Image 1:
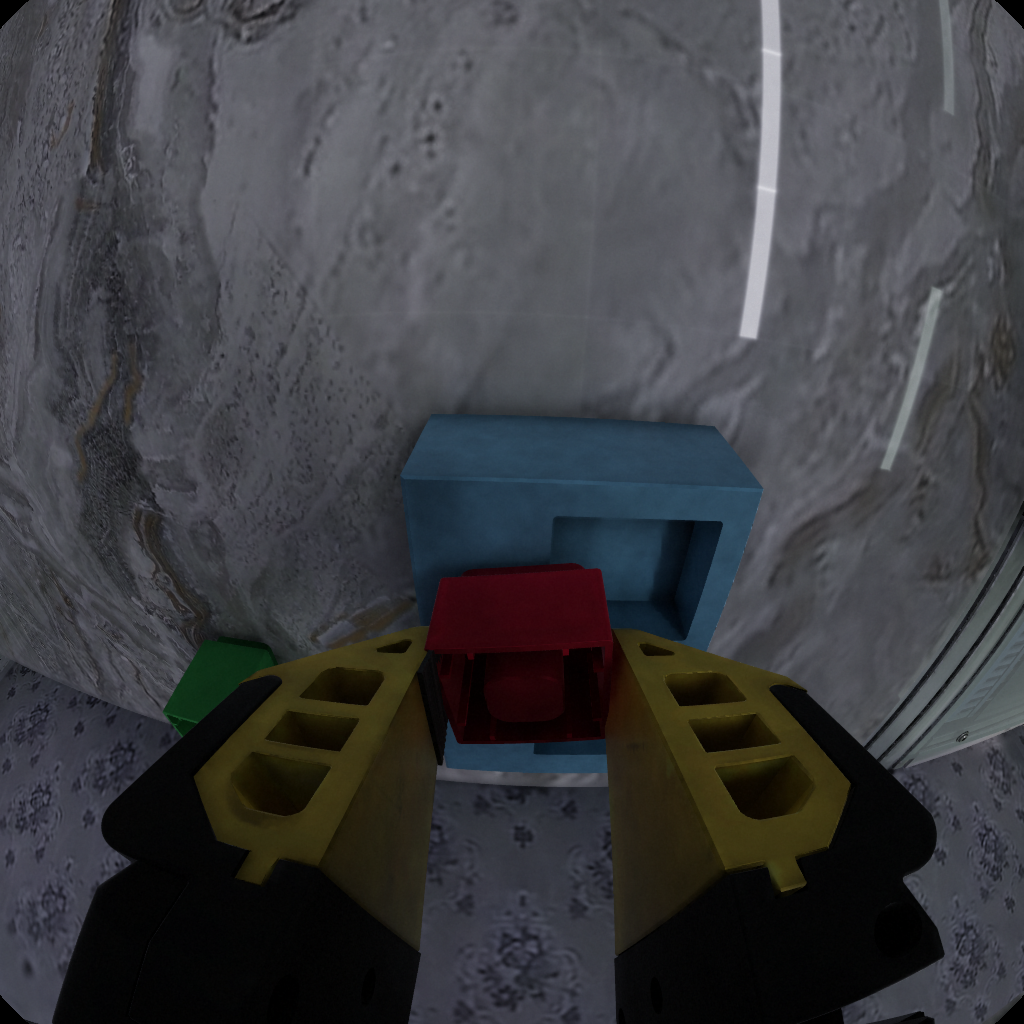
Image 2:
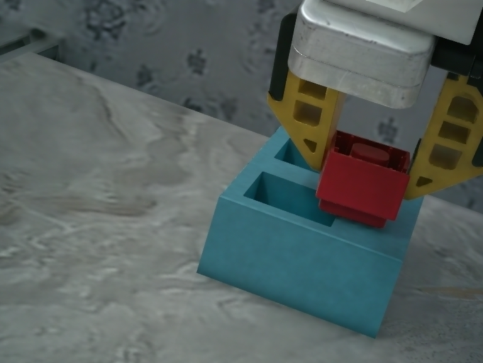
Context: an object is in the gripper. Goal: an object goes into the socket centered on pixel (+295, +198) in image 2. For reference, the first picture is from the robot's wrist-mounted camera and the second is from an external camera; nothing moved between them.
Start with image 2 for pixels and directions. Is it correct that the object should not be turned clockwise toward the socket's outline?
No

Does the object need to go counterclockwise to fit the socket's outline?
No

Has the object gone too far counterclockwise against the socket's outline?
Yes

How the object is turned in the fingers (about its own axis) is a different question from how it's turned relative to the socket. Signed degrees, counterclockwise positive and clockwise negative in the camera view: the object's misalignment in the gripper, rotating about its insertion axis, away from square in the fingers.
6.5°

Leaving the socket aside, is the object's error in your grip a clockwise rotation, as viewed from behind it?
No

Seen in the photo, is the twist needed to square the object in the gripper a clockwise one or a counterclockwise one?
It's a clockwise twist.

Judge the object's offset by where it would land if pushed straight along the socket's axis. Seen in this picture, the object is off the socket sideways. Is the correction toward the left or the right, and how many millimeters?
Toward the left, 22 mm

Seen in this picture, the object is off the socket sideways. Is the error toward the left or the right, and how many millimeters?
Toward the right, 22 mm

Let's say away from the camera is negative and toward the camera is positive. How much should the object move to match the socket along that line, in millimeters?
+5 mm
